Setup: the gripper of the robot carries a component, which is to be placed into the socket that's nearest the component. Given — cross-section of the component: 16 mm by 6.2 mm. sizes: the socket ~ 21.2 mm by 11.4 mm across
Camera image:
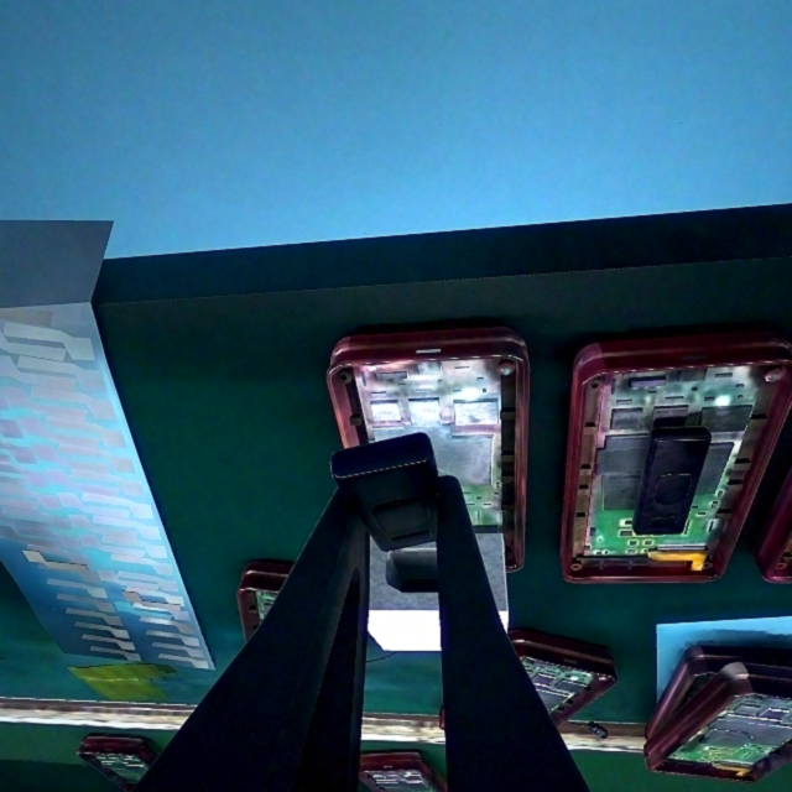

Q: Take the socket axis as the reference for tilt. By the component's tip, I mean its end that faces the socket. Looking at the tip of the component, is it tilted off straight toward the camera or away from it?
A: Away
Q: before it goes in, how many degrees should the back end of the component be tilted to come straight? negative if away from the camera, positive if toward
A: -5°
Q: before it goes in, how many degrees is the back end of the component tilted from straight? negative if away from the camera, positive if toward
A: +5°
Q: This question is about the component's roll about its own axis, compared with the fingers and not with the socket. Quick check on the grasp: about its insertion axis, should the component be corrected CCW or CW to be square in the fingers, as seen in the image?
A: CW
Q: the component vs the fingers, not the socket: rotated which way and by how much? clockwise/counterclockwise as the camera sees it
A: counterclockwise, 11°
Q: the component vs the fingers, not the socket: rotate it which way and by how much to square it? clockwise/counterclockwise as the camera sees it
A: clockwise, 11°
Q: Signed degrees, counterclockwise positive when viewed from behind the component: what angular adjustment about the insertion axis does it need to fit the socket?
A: -11
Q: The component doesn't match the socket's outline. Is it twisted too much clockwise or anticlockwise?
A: anticlockwise
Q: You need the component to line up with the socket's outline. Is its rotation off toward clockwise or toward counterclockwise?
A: It's off toward counterclockwise.
